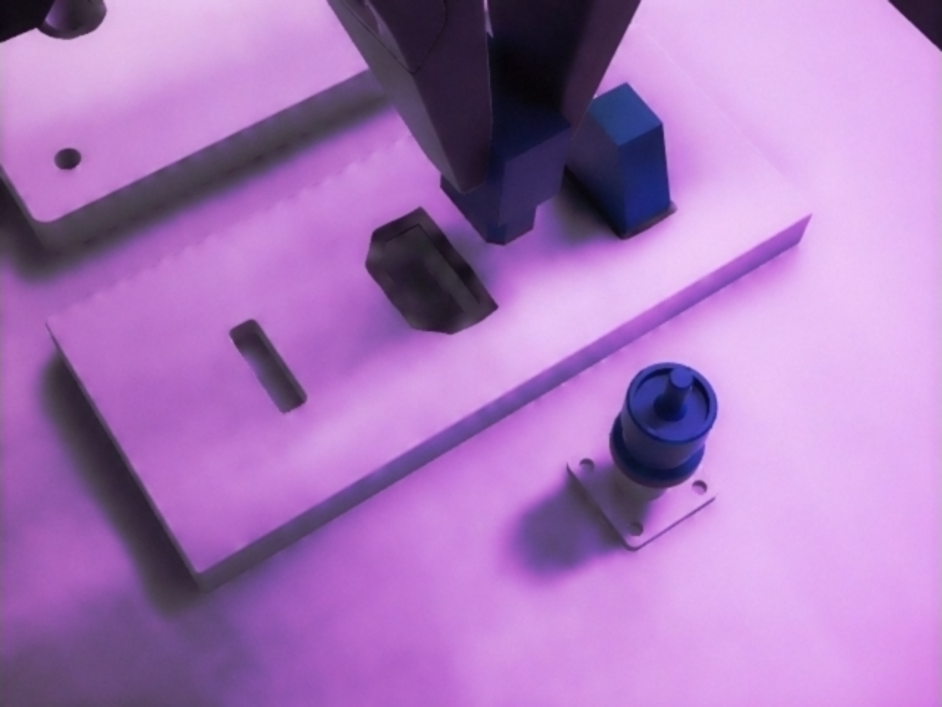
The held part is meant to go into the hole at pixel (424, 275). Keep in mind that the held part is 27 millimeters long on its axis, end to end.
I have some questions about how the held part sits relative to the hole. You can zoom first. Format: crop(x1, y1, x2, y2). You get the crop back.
crop(330, 90, 660, 420)
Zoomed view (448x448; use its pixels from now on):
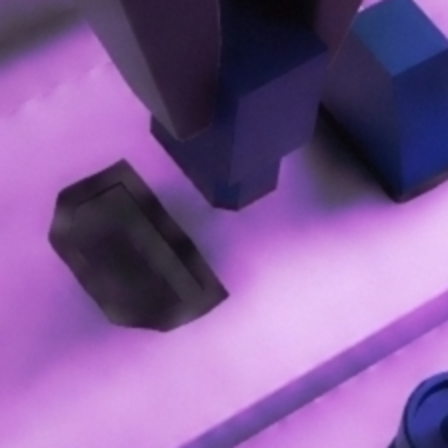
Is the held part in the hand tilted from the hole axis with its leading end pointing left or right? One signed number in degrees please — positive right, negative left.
-1
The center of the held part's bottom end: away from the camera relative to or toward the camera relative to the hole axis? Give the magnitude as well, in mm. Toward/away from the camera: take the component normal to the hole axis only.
9.0 mm away
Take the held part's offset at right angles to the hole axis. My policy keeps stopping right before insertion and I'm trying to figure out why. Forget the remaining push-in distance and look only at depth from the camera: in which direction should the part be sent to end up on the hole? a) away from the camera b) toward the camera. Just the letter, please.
b
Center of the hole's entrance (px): [128, 252]
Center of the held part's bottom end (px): [208, 154]
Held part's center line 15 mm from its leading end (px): [216, 75]
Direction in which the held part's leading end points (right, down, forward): [-0.05, 0.48, 0.88]
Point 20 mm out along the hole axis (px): [130, 153]
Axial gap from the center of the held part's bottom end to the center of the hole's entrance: 7.9 mm
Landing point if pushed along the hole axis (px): [205, 192]
